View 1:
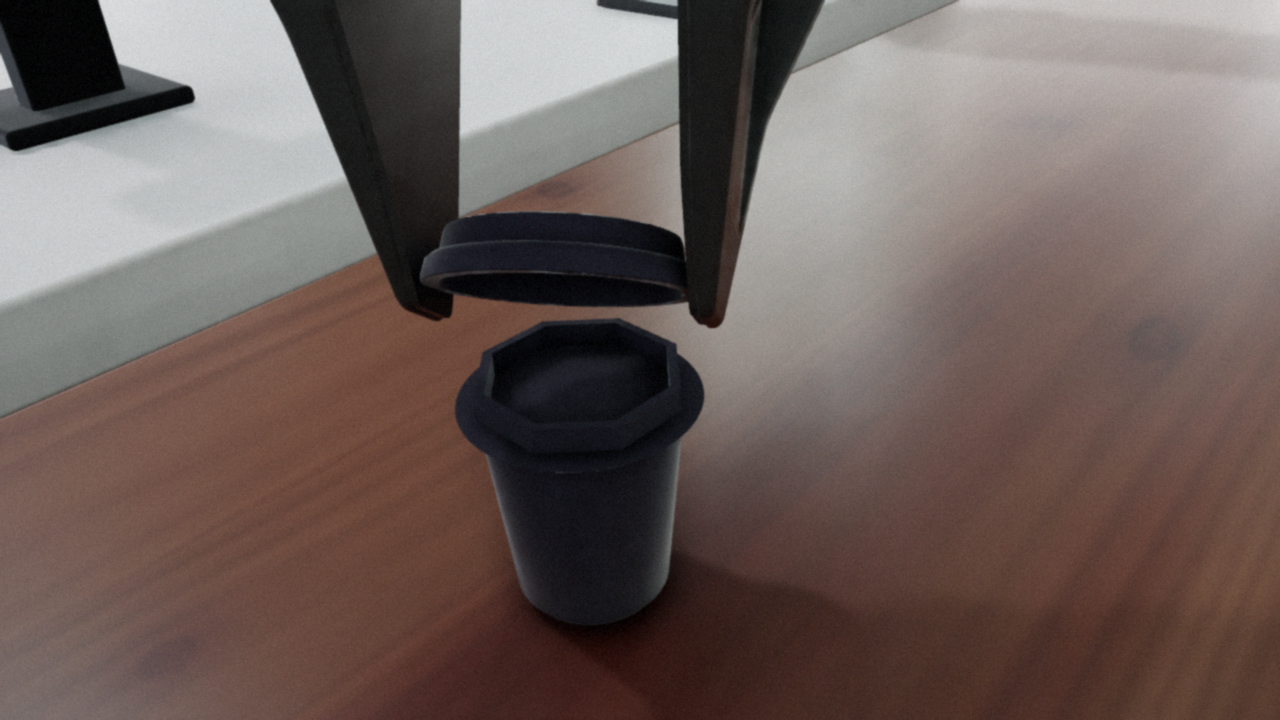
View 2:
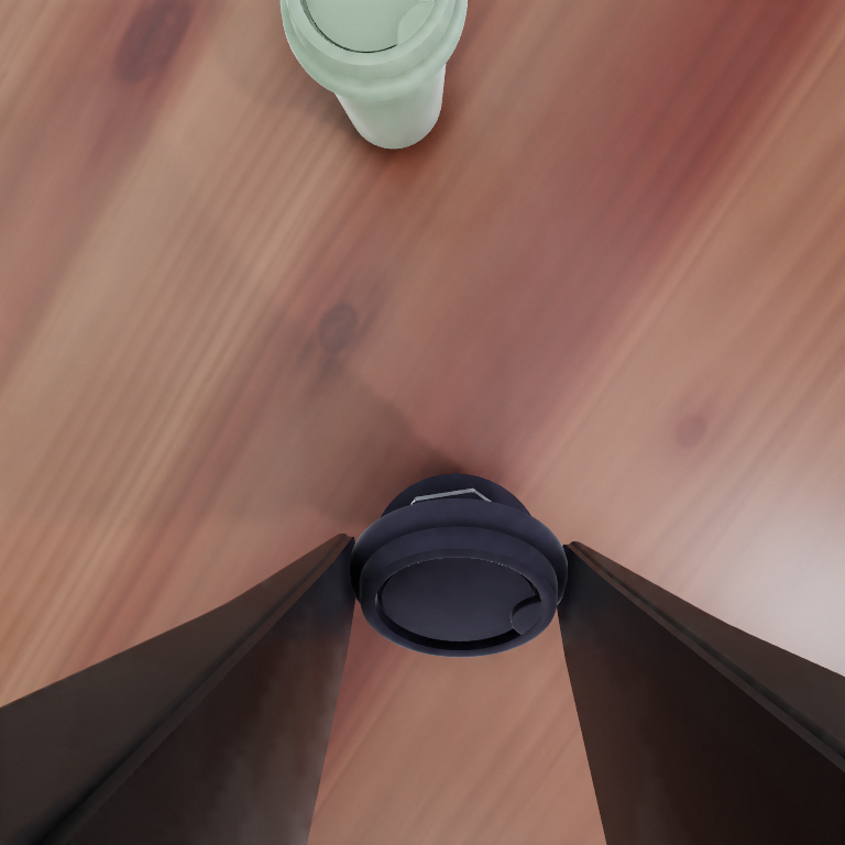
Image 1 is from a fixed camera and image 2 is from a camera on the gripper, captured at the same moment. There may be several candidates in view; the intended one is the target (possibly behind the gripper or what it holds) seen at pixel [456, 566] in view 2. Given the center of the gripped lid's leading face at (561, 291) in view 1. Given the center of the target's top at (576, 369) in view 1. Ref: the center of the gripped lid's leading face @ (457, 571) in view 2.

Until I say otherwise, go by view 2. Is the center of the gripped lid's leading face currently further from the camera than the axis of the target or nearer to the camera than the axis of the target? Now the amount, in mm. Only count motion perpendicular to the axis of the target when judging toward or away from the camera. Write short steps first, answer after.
View 2: leading end at (457, 571), target at (456, 566)
View 1: leading end at (561, 291), target at (576, 369)
Let g be the gap along the axis, d the offset away from view 2's camera, and s the offset to the right in view 2
s ≈ 0.1 mm
In view 2 it looks 0.7 mm out along the axis: 0.32 g + 0.95 d = 0.7
In view 1 it looks 10.3 mm out along the axis: 0.85 g + 0.52 d + 0.13 s = 10.3
Solving: g = 14.7 mm, d = -4.2 mm
Answer: 4.2 mm nearer

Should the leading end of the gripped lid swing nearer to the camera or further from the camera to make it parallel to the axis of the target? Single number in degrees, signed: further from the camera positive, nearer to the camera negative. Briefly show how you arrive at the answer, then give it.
If it were straight, the gripped lid would be seen about 19° from end-on
It's seen about 55° from end-on
Its rear end leans 55 - 19 = 36° further from the camera, so its leading end points nearer to the camera
Answer: +36

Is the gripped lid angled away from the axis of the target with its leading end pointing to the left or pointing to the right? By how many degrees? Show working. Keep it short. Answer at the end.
Leading end at (457, 571)
10 mm back along its center line: (457, 626)
If it were straight, that would be at (457, 594)
The difference has a component of 1.1 px to the right
At about 6.64 px/mm, that's 1.1 / 6.64 = 0.2 mm
Its rear end leans asin(0.2 / 10) = 1° that way, so its leading end points to the left
Answer: 1 degree left
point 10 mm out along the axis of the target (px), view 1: (571, 307)
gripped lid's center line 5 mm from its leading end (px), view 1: (563, 252)
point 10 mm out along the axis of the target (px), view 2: (456, 585)
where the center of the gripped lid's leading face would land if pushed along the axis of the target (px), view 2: (457, 545)
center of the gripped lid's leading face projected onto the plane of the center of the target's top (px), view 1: (570, 386)
